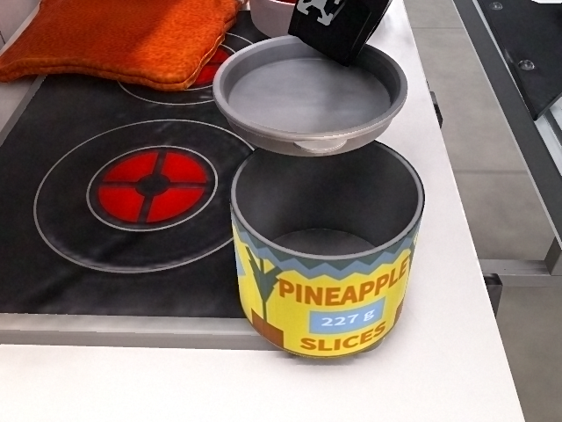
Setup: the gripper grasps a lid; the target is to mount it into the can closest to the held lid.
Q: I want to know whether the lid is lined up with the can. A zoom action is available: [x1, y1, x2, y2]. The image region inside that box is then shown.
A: [70, 0, 410, 340]
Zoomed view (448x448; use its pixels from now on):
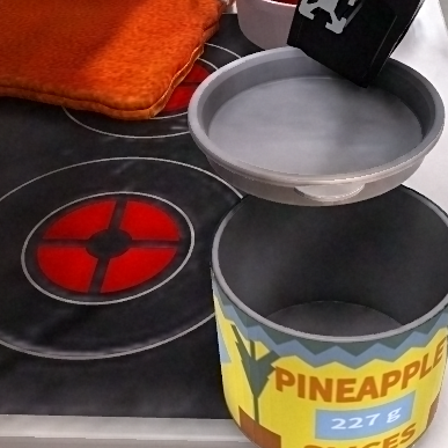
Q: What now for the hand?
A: Shift the lid 7 mm right and 28 mm toward the camera. Then guide it straight in.
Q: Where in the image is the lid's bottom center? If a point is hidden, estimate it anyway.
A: (314, 137)
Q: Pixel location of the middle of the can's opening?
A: (337, 246)
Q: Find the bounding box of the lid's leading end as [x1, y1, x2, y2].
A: [204, 81, 427, 206]
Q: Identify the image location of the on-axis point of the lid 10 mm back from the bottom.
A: (315, 103)
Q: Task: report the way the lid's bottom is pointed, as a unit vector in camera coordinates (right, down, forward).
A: [0.02, 0.72, 0.69]
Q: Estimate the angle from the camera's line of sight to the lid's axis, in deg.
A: 57 degrees
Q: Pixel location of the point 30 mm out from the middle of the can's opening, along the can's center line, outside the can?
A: (342, 143)
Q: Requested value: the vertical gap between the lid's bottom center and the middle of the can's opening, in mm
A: 13 mm
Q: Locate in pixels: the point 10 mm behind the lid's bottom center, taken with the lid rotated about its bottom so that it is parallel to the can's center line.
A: (315, 103)
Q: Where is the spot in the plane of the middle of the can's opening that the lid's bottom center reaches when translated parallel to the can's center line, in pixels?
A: (313, 179)
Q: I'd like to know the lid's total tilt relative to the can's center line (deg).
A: 0 degrees
